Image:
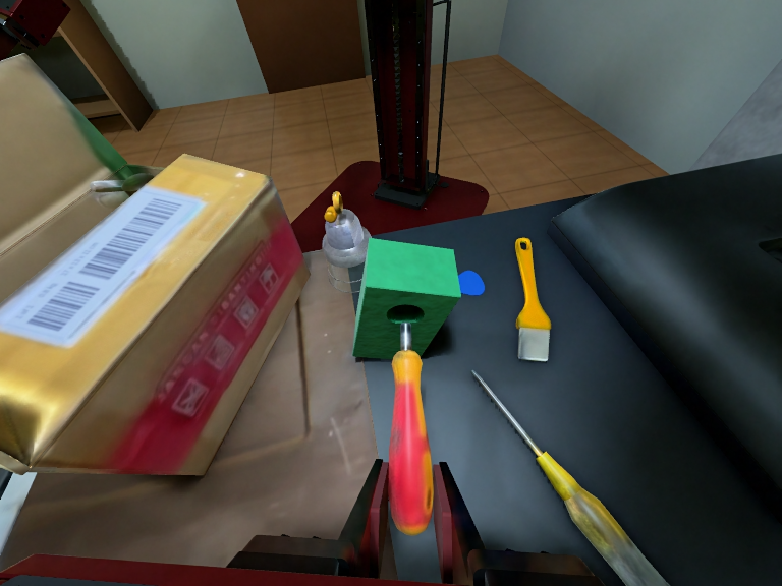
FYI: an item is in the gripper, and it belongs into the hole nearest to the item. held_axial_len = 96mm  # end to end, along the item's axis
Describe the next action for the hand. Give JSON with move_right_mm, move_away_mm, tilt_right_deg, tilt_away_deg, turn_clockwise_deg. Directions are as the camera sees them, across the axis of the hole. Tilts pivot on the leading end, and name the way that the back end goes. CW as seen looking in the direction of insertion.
{"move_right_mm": -0.1, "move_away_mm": 2.2, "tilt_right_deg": 0, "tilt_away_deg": -13, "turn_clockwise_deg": 0}
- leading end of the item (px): (405, 323)
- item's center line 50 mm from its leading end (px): (408, 419)
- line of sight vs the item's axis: 73°
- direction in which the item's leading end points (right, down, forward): [-0.01, -0.92, 0.39]
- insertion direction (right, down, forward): [0.01, -0.81, 0.58]
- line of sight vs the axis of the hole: 59°
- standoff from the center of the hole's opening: 6.9 mm
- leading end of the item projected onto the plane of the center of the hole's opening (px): (405, 313)
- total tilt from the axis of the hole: 13°
